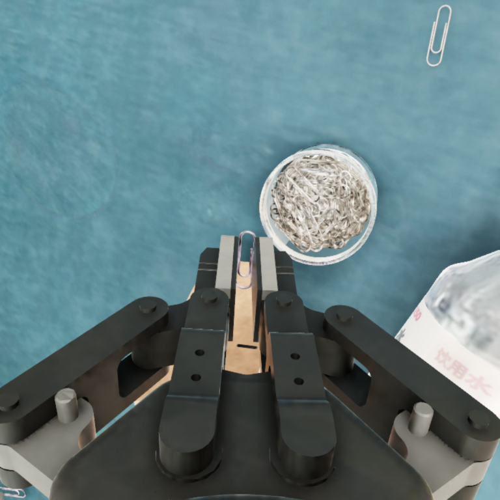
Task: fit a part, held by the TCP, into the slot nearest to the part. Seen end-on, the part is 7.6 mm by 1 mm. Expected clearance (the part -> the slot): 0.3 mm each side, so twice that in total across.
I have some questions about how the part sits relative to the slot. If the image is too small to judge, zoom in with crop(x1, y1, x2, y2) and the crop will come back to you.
crop(150, 190, 340, 380)
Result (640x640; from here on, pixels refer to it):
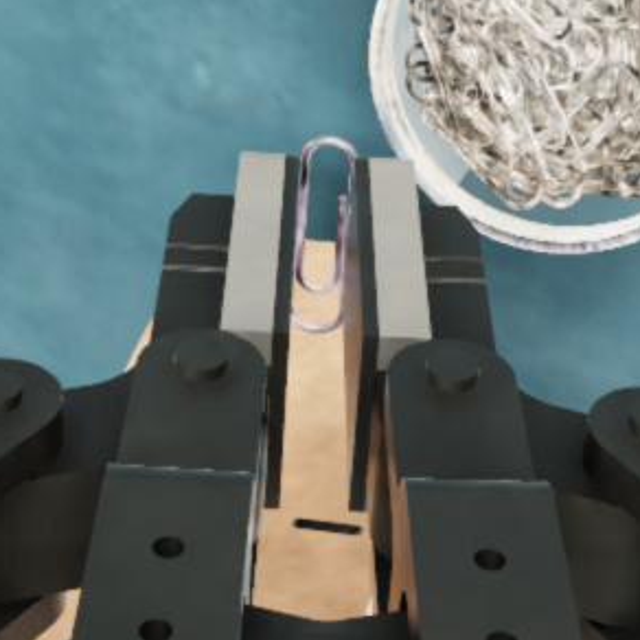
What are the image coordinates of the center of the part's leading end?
x=313, y=331
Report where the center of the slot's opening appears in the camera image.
x=327, y=526
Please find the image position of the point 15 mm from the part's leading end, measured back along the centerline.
x=320, y=234
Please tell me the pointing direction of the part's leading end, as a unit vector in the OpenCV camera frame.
[-0.06, 0.79, 0.61]
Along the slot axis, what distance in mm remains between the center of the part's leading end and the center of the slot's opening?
28.5 mm
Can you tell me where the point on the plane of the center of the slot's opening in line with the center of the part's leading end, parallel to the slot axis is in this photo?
x=325, y=509
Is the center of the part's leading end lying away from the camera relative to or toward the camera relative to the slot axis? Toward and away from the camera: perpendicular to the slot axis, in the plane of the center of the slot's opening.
Away
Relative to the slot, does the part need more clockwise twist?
Yes.
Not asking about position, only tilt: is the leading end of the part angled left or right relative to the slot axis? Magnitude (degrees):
6° left
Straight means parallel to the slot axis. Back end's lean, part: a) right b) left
a
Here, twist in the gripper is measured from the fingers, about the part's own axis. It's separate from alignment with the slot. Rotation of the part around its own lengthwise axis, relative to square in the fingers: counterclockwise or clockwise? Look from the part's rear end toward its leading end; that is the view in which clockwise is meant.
Clockwise
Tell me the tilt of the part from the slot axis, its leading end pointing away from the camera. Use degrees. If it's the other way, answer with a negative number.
5
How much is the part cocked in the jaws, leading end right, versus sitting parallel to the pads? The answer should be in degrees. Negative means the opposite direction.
0
